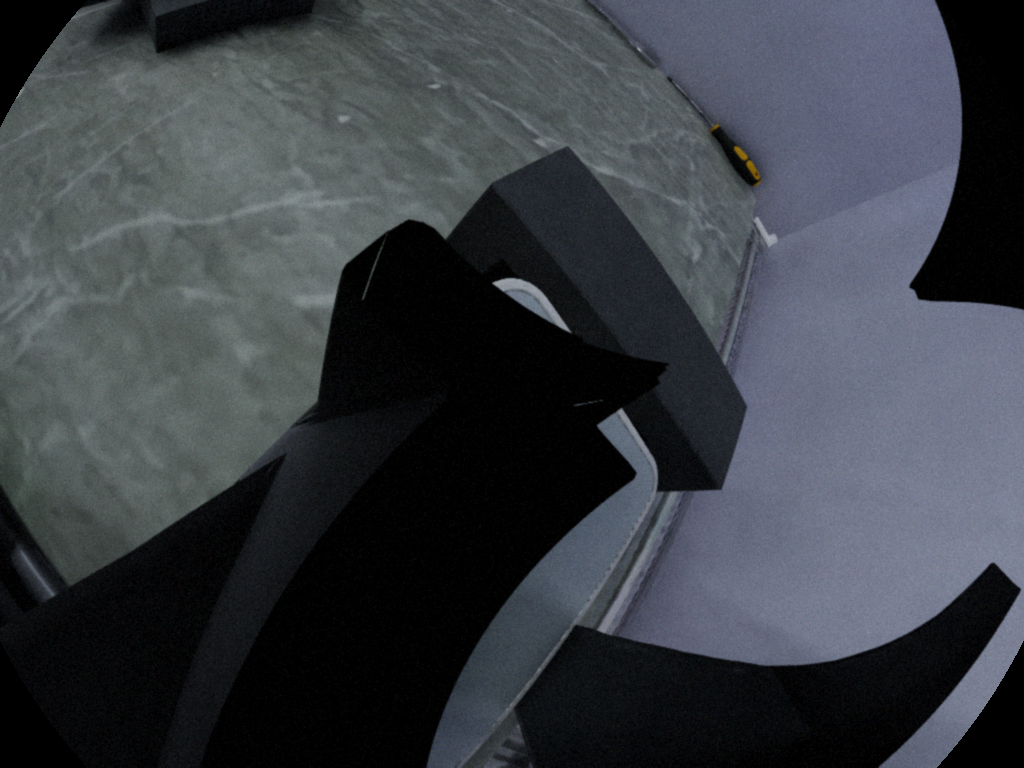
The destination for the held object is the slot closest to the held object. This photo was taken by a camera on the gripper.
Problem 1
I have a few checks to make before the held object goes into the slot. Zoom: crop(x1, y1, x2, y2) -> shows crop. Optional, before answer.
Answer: crop(430, 30, 910, 510)
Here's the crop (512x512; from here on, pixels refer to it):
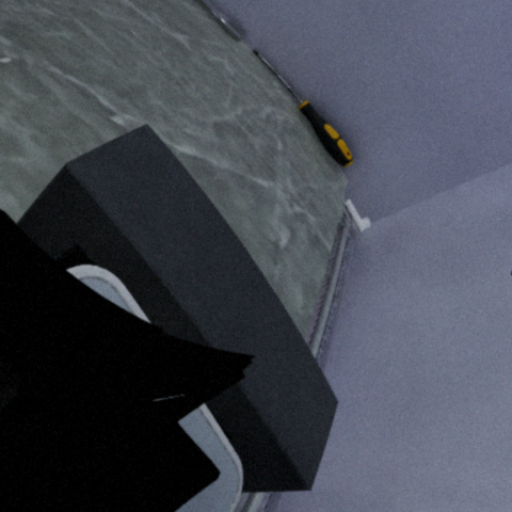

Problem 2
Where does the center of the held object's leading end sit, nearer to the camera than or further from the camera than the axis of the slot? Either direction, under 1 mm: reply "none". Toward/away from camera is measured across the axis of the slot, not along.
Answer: Nearer

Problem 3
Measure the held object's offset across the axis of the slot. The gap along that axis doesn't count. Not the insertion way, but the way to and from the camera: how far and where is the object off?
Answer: 18.6 mm too close to the camera

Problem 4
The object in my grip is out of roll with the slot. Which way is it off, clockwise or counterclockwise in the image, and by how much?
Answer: Clockwise, by 10°.

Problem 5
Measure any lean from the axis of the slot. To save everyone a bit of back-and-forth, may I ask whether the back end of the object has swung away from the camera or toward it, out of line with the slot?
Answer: Away

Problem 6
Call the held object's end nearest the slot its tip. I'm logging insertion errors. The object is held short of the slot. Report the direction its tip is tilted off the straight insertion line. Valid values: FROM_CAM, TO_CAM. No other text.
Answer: TO_CAM
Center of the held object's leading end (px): (154, 381)
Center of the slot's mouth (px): (132, 357)
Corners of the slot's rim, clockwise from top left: (31, 278), (73, 239), (232, 439), (175, 446)
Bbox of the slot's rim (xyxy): [31, 239, 232, 446]
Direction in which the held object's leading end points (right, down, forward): [0.58, -0.71, 0.40]
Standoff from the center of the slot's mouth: 15.4 mm
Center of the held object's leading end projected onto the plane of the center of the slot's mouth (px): (183, 340)
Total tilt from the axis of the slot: 7 degrees
